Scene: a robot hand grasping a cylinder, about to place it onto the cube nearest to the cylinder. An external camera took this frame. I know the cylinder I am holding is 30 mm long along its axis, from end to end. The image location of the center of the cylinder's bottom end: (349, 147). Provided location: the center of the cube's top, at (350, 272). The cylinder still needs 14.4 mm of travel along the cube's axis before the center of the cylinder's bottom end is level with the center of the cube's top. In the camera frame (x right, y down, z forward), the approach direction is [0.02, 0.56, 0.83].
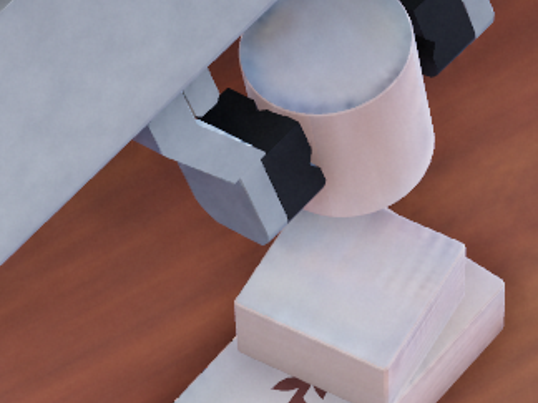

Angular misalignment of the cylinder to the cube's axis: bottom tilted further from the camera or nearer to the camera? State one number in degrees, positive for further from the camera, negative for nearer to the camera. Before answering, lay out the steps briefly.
If it were straight, the cylinder would be seen about 36° from end-on
It's seen about 36° from end-on
Its top leans 36 - 36 = 0°
So: 0

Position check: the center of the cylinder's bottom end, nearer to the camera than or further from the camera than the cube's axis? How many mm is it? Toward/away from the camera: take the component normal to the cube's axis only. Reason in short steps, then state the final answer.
Bottom at (349, 147), cube at (350, 272)
Gap along the axis ≈ 14.4 mm
Pushed straight on, it lands at (350, 197)
Its miss has a component of 75.5 px further from the camera
Scale that way ≈ 4.78 px/mm
Offset = 75.5 / 4.78 = 15.8 mm
So: 15.8 mm further

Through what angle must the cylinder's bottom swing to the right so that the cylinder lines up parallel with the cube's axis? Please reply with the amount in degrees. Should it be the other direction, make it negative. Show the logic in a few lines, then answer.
Bottom at (349, 147)
20 mm back along its center line: (333, 78)
If it were straight, that would be at (348, 76)
The difference has a component of 14.5 px to the left
At about 6.04 px/mm, that's 14.5 / 6.04 = 2.4 mm
Its top leans asin(2.4 / 20) = 7° that way, so its bottom points to the right
So: -7
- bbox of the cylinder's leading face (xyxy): [265, 79, 434, 218]
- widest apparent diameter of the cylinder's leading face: 171 px
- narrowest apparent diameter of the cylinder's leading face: 137 px
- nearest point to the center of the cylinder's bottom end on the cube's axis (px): (349, 224)
